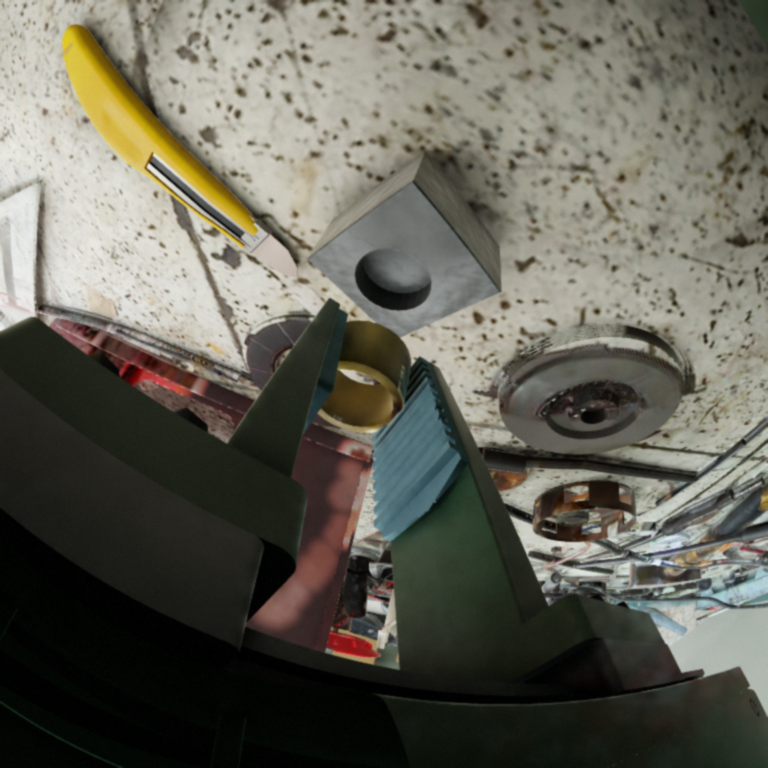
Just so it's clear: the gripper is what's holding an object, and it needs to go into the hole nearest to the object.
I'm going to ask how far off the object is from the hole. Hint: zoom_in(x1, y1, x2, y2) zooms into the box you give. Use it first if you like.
zoom_in(270, 190, 510, 430)
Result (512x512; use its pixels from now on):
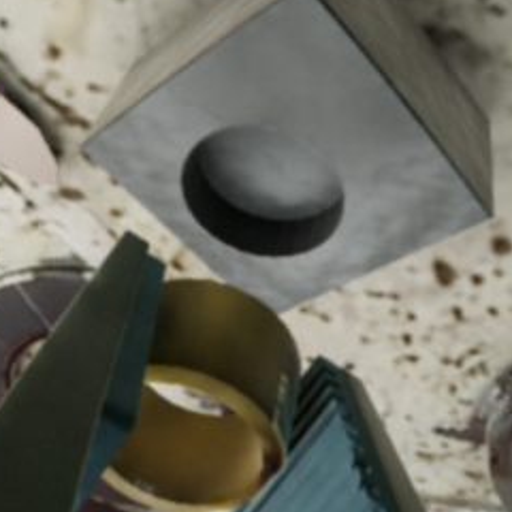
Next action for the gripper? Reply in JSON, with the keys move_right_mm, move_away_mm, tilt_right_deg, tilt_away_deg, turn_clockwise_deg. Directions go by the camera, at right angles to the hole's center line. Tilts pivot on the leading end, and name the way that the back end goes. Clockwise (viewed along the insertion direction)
{"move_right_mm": 0.6, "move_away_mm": -0.3, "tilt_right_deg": 0, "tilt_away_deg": 9, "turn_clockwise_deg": 0}
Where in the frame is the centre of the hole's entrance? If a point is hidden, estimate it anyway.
(262, 194)
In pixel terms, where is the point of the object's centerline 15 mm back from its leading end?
(180, 436)
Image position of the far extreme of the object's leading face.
(185, 423)
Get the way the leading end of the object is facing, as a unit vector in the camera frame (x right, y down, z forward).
[0.17, -0.68, 0.71]
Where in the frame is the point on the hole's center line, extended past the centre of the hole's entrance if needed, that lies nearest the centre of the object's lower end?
(210, 358)
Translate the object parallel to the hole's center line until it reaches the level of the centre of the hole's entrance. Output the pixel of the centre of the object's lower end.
(258, 194)
